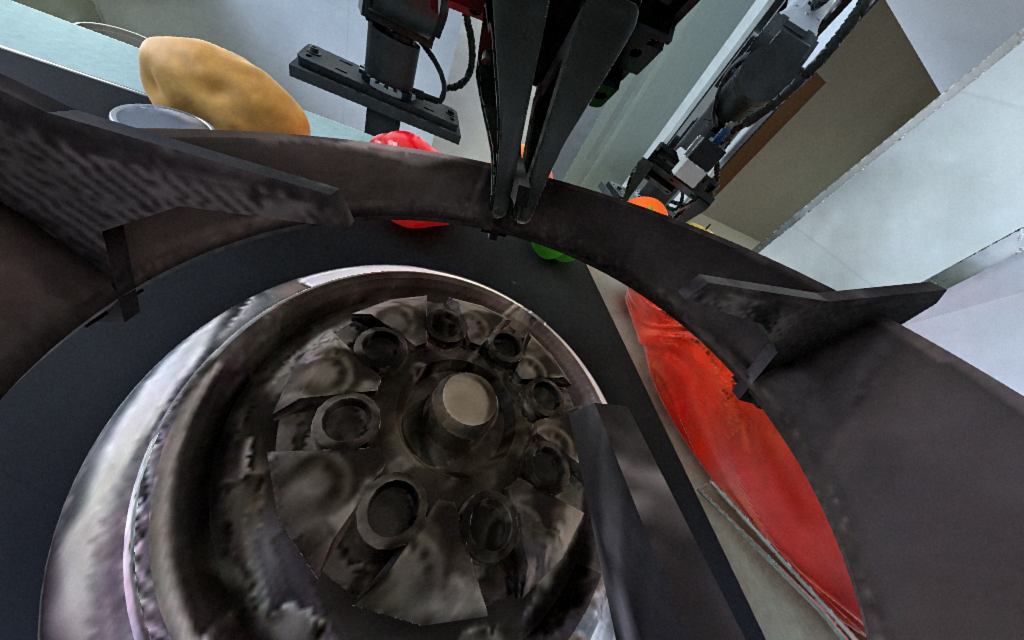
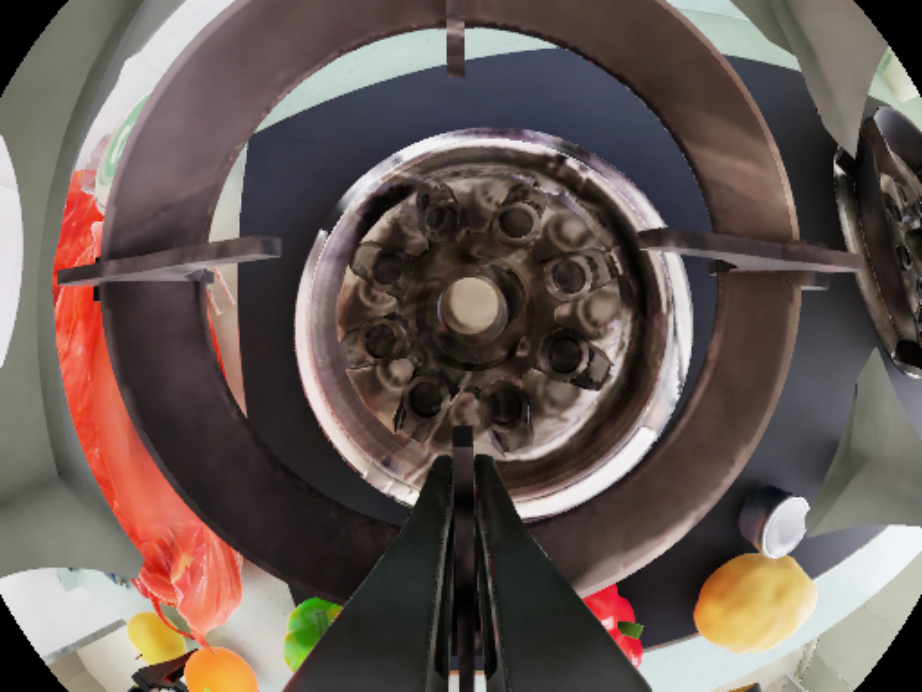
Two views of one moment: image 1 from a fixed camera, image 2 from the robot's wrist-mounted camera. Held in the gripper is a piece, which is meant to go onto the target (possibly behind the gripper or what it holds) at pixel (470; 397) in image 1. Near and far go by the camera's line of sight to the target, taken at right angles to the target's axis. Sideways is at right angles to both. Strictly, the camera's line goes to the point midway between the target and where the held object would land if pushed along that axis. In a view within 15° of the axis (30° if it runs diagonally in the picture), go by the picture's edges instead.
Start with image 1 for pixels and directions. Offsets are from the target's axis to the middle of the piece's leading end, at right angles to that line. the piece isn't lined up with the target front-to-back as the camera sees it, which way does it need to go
back, away from the camera
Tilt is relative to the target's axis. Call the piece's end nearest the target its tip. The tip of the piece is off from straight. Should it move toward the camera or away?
away
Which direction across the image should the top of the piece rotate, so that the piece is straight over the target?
Right
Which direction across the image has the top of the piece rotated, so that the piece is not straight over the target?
Left
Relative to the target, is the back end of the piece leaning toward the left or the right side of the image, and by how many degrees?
Toward the left side, 12 degrees
